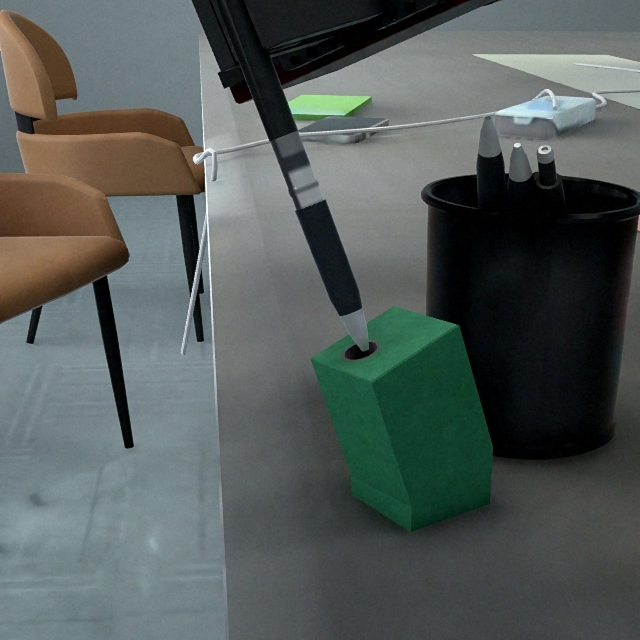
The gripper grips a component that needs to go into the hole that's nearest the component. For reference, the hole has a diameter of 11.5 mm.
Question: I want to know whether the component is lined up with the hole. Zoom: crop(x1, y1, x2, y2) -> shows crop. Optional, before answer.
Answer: crop(290, 270, 440, 420)
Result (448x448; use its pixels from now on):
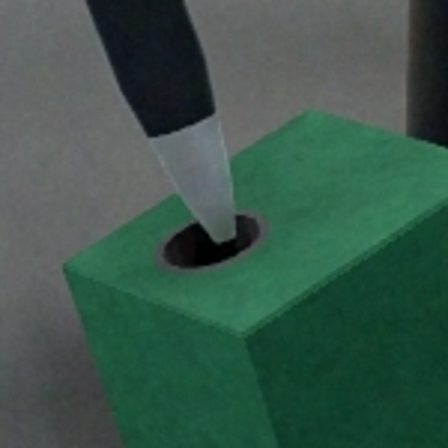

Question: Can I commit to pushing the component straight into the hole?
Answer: Not yet. Tilt the component's back end 3.0° right and 16.9° toward the camera, pivoting on its leading end. Shift the component 2 mm left and 5 mm away from the camera. Then guide it straight in.
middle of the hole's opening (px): [211, 241]
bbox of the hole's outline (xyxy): [162, 214, 260, 267]
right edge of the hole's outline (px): [260, 225]
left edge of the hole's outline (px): [162, 256]
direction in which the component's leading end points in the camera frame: [0.36, 0.92, 0.13]
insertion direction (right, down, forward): [0.29, 0.86, 0.42]
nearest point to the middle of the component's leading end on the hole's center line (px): [206, 226]
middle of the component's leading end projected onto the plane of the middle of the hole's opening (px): [230, 254]
